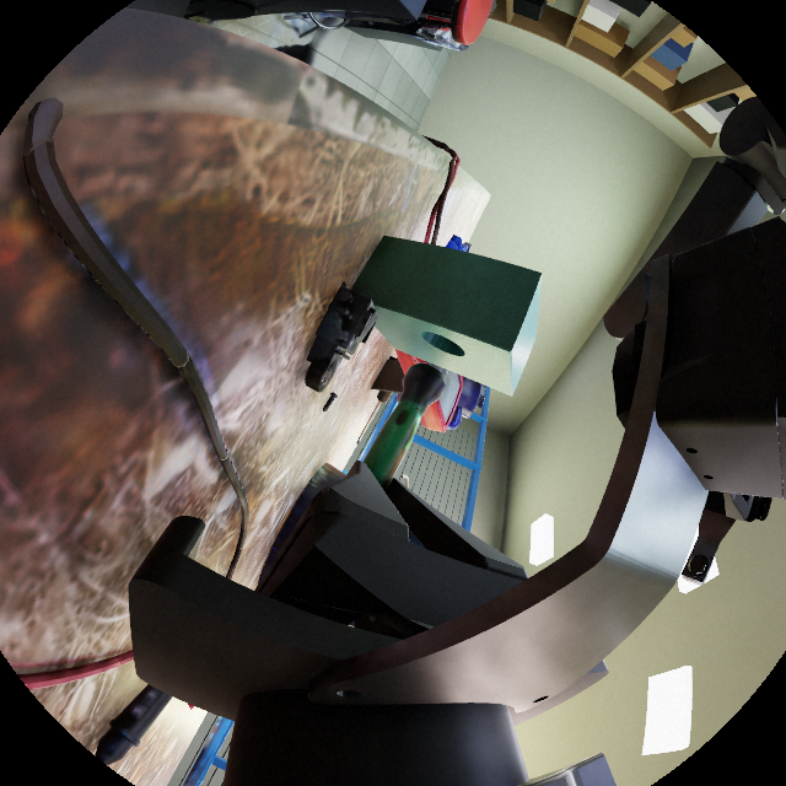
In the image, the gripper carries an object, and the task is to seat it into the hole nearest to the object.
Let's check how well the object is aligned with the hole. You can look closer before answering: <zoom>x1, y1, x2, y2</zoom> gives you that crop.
<zoom>330, 280, 550, 500</zoom>
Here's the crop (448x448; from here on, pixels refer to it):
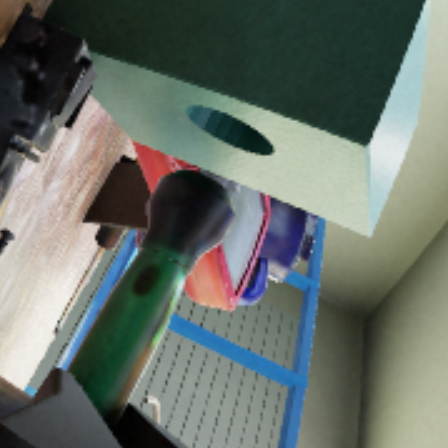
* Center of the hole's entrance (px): (229, 131)
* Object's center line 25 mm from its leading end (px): (153, 281)
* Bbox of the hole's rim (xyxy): [185, 105, 275, 155]
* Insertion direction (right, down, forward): [0.45, -0.89, 0.07]
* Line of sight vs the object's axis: 74°
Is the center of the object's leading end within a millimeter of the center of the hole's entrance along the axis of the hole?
No
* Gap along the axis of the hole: 10.1 mm
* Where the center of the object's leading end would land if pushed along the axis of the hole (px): (223, 145)
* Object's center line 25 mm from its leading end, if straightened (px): (155, 283)
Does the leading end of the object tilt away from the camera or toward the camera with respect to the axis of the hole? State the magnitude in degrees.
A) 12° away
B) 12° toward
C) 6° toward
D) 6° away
D
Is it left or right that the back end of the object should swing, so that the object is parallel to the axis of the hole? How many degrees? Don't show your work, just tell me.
1° right
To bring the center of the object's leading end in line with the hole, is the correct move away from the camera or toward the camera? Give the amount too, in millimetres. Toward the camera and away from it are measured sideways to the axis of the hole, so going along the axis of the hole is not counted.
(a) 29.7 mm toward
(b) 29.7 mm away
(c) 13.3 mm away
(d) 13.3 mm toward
d
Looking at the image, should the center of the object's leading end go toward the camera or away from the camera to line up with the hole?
Toward
